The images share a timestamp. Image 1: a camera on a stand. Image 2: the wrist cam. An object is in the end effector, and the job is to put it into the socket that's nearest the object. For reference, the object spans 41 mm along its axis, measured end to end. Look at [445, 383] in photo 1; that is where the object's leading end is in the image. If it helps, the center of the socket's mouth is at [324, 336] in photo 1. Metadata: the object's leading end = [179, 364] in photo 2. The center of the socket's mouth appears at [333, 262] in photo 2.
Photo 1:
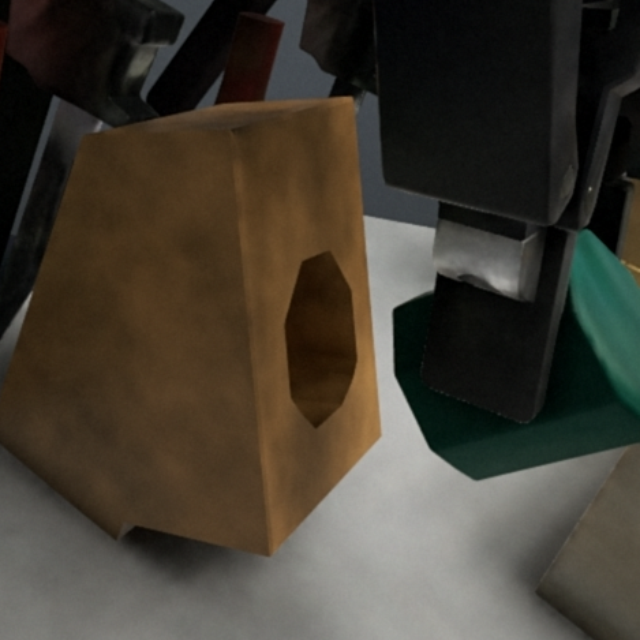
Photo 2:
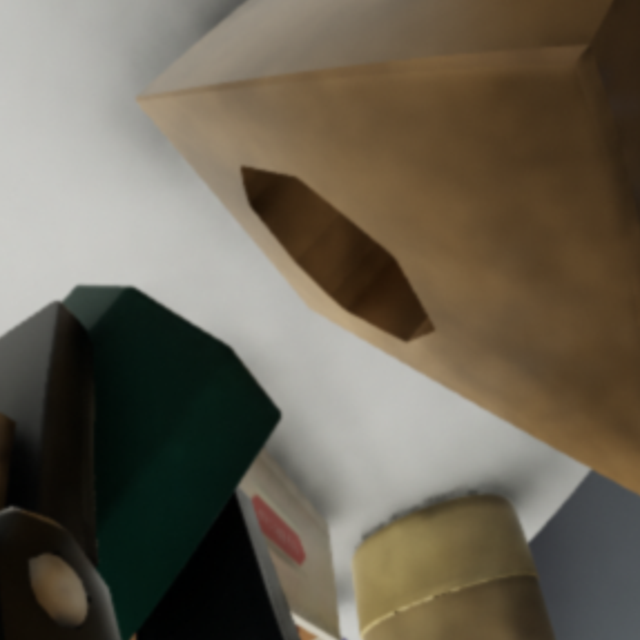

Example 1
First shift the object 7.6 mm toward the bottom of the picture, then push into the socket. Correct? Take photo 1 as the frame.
Not yet. That move goes the wrong way. Swing the object's back end 21 deg toward the bottom of the picture and 13 deg away from the viewer, pivoting on its leading end. Shift the object 7.6 mm toward the top of the picture. Then slide it straight in.
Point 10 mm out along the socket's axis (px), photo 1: [364, 340]
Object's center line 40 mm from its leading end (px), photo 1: [623, 328]
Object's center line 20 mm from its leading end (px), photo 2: [104, 461]
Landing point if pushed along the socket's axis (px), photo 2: [301, 241]
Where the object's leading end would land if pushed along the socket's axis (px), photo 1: [321, 369]
